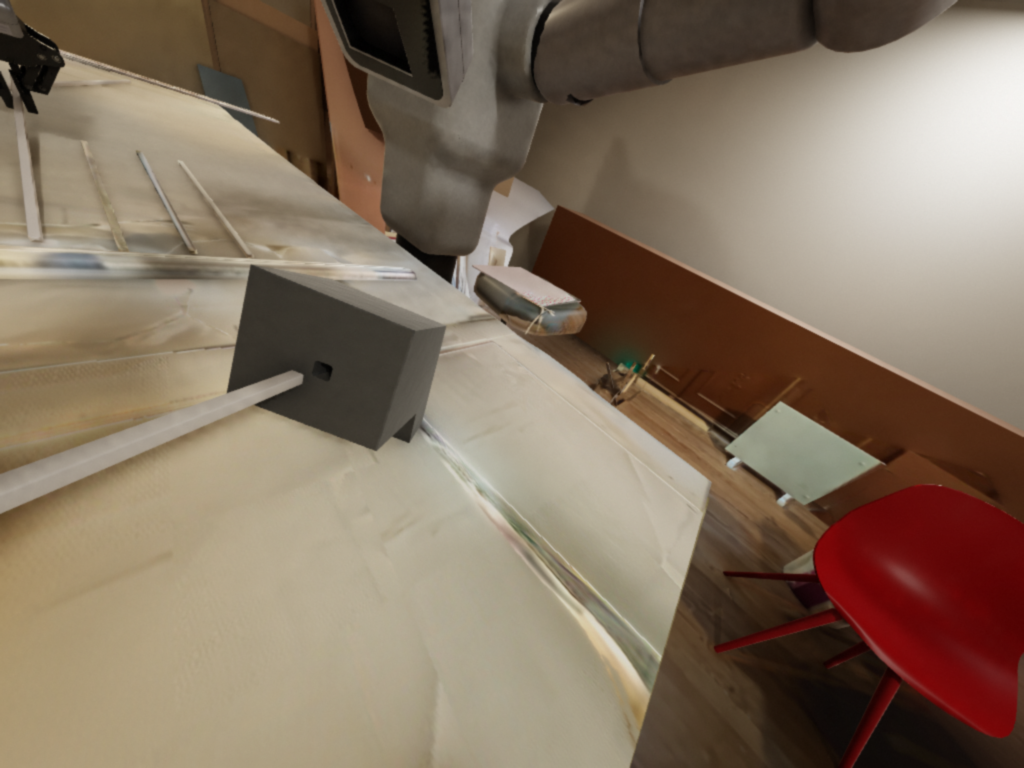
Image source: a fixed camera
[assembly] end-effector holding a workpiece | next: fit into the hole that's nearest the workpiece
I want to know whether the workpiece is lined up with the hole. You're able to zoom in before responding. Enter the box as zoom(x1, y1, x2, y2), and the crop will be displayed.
zoom(250, 300, 370, 420)
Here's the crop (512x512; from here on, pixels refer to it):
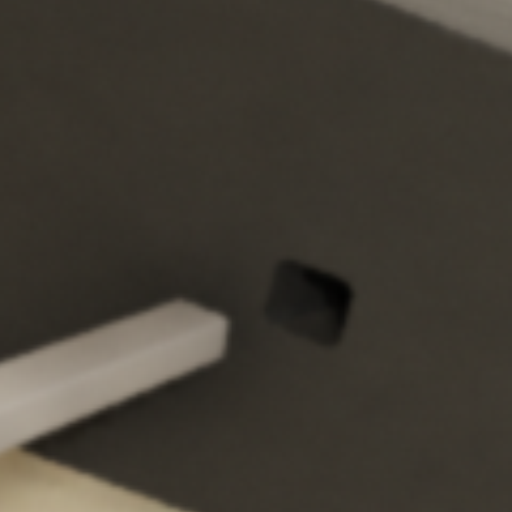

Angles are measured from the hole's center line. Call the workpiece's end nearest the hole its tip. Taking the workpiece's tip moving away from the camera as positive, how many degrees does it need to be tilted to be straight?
3°

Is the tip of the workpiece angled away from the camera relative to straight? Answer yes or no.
no
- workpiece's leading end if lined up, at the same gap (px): (287, 309)

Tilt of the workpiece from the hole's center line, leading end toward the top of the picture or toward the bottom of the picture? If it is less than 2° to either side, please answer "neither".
up

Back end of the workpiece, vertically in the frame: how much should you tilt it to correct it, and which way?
4°, up
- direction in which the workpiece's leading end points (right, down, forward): [0.05, -0.31, 0.95]

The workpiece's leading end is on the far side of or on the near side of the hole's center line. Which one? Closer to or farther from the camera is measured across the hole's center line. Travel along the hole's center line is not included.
far side
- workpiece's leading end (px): (197, 329)
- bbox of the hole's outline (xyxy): [261, 254, 355, 351]
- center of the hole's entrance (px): (308, 303)
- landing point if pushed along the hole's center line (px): (220, 323)
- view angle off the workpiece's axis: 42°
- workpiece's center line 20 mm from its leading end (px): (16, 401)
